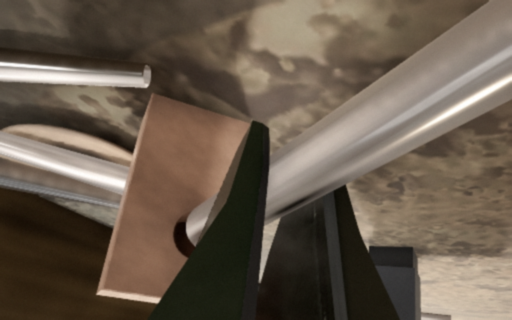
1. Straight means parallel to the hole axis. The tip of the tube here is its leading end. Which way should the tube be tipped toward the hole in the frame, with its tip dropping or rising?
dropping
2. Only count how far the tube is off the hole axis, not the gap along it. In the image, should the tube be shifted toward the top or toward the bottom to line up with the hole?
Toward the bottom
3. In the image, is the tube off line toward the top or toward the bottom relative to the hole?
Toward the top
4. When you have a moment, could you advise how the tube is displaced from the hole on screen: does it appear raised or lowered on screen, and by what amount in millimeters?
Raised, 3 mm
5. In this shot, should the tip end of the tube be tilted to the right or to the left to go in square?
It should be tilted to the left.
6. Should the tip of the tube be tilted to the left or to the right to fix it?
The tip should be tilted to the left.
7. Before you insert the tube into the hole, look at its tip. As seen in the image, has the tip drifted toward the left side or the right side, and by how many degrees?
The right side, 3.0 degrees
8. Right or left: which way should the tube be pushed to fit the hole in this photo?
It should be pushed to the left.
